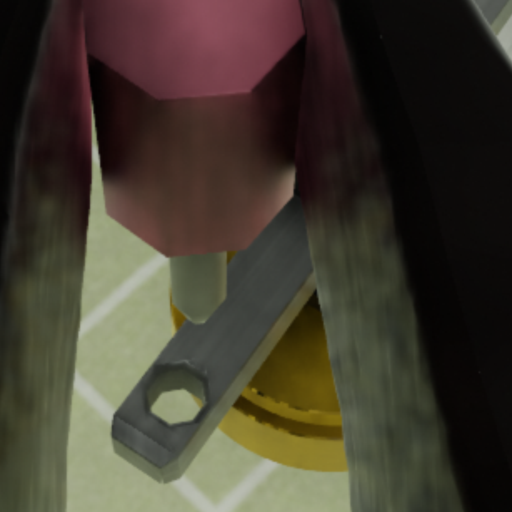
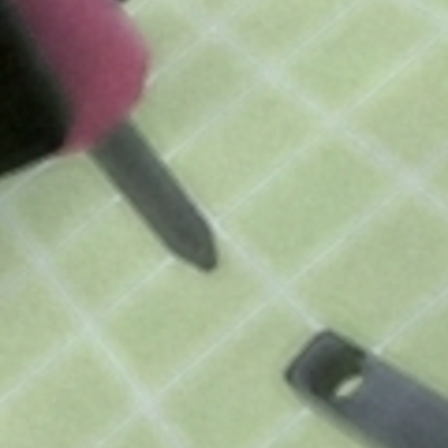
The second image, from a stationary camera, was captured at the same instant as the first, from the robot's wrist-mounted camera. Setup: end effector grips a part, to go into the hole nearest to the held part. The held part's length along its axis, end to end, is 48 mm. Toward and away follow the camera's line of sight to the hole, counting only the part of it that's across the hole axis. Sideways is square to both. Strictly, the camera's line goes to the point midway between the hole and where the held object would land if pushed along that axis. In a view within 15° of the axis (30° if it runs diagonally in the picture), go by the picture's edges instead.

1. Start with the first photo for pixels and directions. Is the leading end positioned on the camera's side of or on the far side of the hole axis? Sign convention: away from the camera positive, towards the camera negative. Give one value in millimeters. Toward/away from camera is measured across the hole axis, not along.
-3.4

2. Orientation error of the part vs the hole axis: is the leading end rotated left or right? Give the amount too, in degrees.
0 degrees
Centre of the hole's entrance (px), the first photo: (176, 394)
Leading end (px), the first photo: (198, 314)
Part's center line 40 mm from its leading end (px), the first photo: (193, 73)
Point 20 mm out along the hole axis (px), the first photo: (171, 314)
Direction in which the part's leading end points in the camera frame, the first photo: [0.02, 0.54, 0.84]
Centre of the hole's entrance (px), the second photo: (338, 372)
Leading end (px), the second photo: (211, 266)
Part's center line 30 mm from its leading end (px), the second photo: (53, 67)
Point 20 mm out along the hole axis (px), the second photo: (269, 278)
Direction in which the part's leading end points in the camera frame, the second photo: [0.39, 0.56, 0.73]
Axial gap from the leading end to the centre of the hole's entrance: 26.6 mm
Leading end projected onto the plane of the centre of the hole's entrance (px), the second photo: (310, 393)
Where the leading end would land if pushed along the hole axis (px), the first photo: (200, 421)
